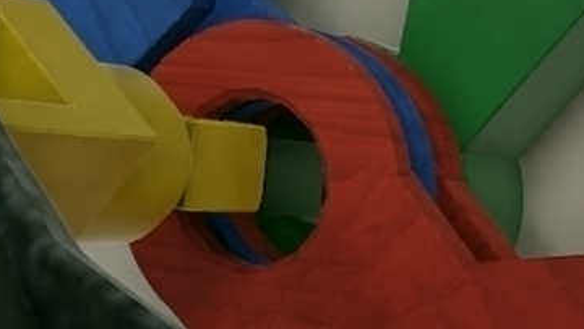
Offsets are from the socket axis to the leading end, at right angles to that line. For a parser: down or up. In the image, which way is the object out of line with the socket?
up
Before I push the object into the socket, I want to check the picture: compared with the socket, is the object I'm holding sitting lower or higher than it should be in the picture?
higher
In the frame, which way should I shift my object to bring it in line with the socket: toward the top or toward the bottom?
bottom
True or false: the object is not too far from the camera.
False
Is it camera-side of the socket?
No.
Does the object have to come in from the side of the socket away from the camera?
Yes
